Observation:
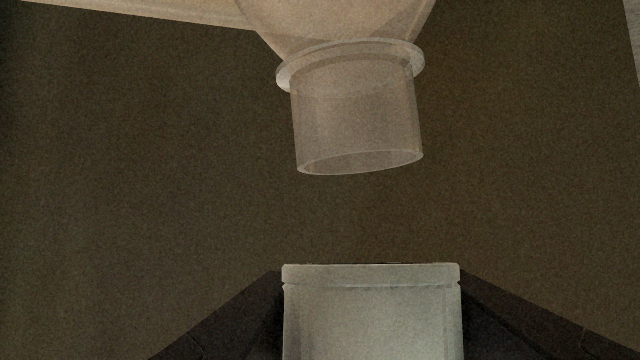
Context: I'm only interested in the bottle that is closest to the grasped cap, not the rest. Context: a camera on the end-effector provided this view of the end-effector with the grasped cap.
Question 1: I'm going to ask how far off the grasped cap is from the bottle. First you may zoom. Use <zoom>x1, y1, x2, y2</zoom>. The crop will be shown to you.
<zoom>190, 0, 550, 360</zoom>
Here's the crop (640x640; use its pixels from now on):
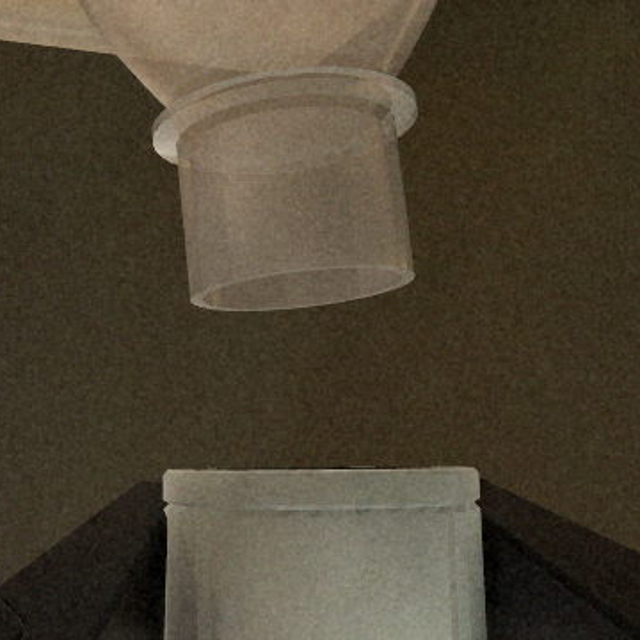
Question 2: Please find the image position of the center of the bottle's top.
x=302, y=290
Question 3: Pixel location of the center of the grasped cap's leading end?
x=318, y=468
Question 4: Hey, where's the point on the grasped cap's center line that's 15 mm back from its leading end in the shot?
x=321, y=616
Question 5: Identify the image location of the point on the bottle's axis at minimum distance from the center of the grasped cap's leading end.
x=321, y=467
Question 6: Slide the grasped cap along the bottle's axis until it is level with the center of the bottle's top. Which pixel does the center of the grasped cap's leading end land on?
x=298, y=286
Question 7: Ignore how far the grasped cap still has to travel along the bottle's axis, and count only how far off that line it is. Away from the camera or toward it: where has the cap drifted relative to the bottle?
Toward it
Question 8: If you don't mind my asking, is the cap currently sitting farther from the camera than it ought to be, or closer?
closer
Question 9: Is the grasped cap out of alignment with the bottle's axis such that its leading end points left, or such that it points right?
Right
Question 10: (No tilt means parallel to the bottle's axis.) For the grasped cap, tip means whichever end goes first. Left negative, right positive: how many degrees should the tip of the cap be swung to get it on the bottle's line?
-5°
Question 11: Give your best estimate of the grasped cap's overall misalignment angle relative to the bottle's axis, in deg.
5°
